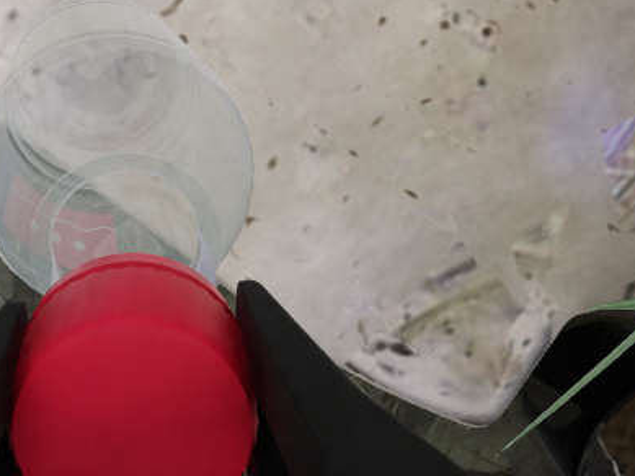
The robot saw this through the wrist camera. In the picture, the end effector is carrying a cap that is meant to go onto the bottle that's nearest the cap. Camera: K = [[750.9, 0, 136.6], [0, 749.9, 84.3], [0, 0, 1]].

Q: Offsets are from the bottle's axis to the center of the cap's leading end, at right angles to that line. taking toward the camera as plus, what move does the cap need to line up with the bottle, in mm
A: +7.4 mm
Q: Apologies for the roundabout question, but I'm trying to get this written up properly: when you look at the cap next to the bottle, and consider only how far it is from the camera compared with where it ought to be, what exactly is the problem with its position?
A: It's too far from the camera
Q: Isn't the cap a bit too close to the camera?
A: No
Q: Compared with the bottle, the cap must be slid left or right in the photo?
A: Right
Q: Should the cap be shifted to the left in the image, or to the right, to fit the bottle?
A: It should be shifted to the right.
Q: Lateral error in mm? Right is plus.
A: -1.6 mm
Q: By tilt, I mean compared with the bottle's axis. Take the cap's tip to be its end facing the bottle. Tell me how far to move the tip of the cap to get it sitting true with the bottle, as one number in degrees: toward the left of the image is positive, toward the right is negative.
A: 4.6°
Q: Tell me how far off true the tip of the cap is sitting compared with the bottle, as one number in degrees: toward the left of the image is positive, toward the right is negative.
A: -4.6°
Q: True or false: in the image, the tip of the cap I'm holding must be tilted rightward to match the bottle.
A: False
